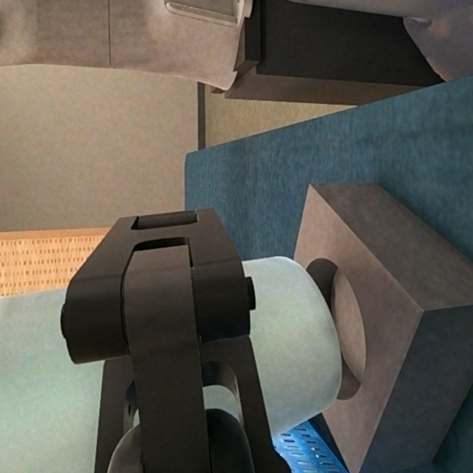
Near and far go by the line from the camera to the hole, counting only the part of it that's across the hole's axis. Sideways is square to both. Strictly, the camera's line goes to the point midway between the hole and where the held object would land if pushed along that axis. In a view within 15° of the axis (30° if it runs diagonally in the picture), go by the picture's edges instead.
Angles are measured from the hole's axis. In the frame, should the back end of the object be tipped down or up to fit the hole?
up

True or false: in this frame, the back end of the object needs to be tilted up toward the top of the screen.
True

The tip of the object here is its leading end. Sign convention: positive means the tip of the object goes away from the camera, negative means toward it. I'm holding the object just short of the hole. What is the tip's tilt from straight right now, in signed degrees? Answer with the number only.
2

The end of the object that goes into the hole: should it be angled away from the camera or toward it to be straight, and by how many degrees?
Toward the camera, 2°

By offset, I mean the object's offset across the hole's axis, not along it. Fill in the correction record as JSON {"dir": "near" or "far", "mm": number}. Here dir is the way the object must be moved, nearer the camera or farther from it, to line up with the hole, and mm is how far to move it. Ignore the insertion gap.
{"dir": "far", "mm": 24.6}

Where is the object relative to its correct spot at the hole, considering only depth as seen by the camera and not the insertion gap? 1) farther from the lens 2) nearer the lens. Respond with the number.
2
